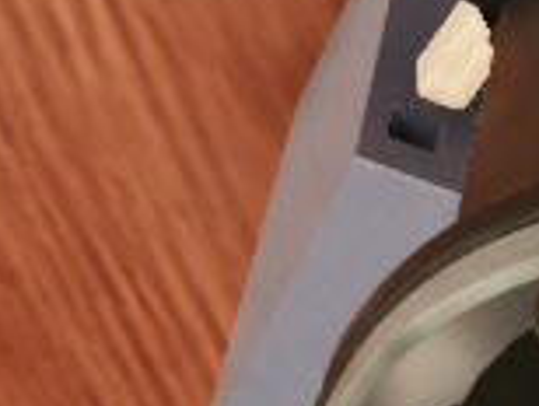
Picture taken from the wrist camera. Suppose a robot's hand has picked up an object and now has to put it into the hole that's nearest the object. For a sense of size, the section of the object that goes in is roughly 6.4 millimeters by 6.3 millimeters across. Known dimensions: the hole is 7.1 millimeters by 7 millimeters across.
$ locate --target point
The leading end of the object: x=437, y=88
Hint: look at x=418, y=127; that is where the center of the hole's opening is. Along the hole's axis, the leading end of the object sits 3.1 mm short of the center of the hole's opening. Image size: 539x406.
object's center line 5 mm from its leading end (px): x=458, y=59
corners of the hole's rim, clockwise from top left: x=394, y=99, x=448, y=119, x=443, y=156, x=387, y=135
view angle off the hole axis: 55 degrees
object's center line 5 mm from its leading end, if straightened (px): x=454, y=55
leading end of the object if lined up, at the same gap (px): x=429, y=107
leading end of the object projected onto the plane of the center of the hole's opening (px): x=427, y=108
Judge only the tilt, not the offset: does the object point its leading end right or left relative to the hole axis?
left
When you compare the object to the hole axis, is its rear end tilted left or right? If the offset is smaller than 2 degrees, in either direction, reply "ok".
right
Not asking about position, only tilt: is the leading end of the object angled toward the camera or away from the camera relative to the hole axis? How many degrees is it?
away, 1 degree
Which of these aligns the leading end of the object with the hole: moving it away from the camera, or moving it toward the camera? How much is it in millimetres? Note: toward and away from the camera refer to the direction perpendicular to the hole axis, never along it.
toward, 4 mm
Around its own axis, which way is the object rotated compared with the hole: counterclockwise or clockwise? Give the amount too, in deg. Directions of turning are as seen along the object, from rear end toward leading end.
counterclockwise, 8 degrees
